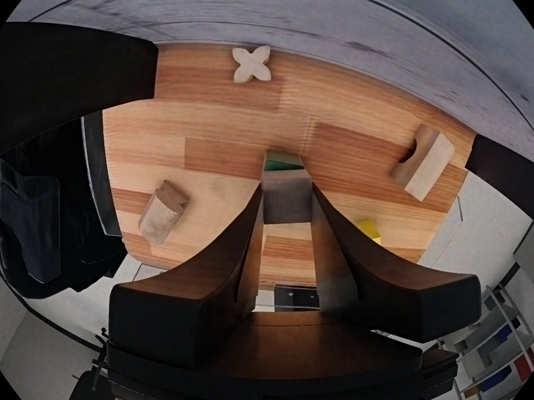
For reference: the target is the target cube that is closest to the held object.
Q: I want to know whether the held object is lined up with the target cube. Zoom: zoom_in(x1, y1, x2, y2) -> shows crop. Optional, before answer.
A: zoom_in(240, 130, 350, 240)
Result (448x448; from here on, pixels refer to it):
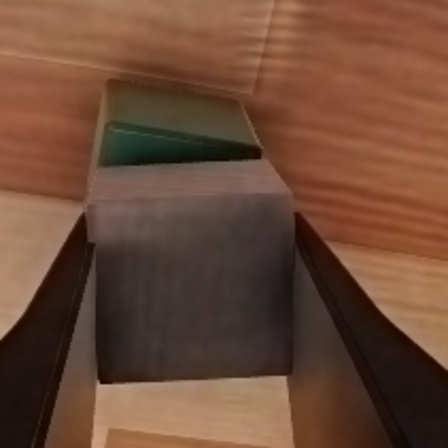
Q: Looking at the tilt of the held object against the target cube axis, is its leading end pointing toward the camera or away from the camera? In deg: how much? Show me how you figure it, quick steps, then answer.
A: If it were straight, the held object would be seen about 28° from end-on
It's seen about 16° from end-on
Its rear end leans 28 - 16 = 12° toward the camera, so its leading end points away from the camera
=> away, 12 degrees
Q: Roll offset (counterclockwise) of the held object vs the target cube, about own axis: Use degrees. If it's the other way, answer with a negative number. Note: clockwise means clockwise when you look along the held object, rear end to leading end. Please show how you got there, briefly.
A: Across its leading end, its midline runs from [102, 247] to [269, 239]
Matched to the target cube, that would run from [103, 228] to [267, 258]
So it's rolled about 13° counterclockwise
=> 13
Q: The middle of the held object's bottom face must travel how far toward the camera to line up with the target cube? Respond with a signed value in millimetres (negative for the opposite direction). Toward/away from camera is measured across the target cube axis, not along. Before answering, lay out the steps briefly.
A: Leading end at [185, 243], target cube at [170, 211]
Gap along the axis ≈ 3.9 mm
Pushed straight on, it lands at [184, 233]
Its miss has a component of 23.6 px away from the camera
Scale that way ≈ 4.97 px/mm
Offset = 23.6 / 4.97 = 4.7 mm
=> 4.7
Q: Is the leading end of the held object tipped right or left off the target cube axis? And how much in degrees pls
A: 0 degrees
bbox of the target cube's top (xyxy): [78, 121, 266, 293]
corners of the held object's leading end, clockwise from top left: [96, 166], [267, 158], [269, 317], [107, 324]
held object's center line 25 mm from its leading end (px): [192, 287]
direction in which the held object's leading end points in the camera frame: [0.04, -0.31, 0.95]
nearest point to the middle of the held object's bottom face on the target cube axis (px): [171, 221]
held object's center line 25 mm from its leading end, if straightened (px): [198, 319]
